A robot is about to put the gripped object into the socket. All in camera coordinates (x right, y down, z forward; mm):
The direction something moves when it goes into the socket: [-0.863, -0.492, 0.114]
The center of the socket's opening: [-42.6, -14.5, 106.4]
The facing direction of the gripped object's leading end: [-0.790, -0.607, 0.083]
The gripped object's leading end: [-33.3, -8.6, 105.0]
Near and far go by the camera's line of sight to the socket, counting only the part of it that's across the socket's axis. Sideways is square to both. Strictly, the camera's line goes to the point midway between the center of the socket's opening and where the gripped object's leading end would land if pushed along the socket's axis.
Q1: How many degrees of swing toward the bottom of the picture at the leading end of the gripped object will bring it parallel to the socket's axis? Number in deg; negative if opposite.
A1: 7.6

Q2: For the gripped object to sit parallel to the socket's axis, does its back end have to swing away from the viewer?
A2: No

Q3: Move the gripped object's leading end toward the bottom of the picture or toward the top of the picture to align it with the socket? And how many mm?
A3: 1 mm up
